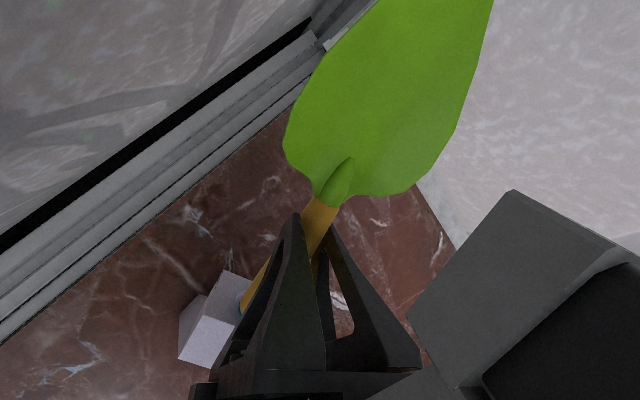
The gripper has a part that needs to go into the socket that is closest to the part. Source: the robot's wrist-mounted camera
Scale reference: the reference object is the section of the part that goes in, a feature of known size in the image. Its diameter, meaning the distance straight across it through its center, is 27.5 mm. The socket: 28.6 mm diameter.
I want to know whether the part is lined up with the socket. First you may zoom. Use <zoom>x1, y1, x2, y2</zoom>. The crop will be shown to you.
<zoom>200, 190, 390, 380</zoom>
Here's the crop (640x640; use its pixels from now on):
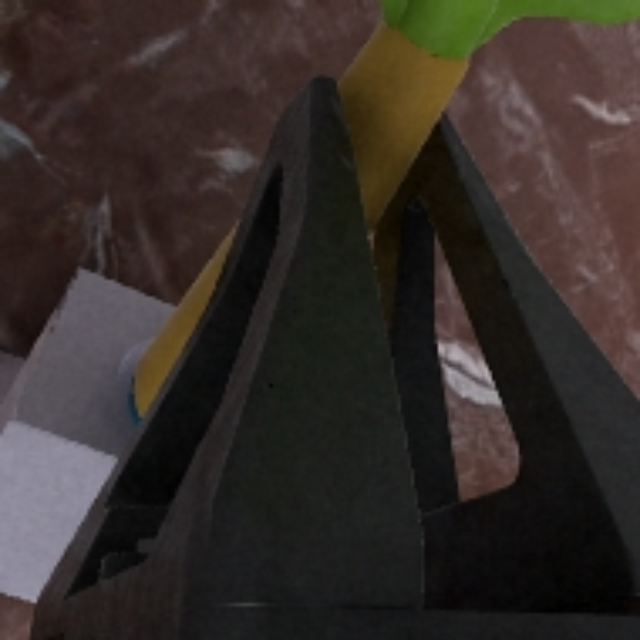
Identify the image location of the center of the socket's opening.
(180, 391)
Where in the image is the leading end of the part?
(191, 405)
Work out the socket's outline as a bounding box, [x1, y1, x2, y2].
[117, 337, 240, 451]
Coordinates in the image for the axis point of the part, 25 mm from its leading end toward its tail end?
(236, 335)
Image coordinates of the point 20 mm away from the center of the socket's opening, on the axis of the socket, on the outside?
(220, 331)
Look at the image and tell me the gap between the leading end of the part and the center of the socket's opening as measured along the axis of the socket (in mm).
7.2
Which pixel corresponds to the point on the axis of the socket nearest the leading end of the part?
(194, 370)
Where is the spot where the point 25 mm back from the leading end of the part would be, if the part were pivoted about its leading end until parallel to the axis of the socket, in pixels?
(245, 326)
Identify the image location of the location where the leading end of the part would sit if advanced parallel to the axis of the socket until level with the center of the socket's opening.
(176, 426)
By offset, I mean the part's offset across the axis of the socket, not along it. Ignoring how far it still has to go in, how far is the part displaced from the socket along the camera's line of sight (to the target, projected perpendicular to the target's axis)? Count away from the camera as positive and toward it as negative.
-8.1 mm
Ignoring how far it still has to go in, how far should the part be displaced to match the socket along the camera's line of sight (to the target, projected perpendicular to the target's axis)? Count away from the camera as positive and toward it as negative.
+8.1 mm
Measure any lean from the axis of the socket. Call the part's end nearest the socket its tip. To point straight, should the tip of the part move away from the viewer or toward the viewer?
toward
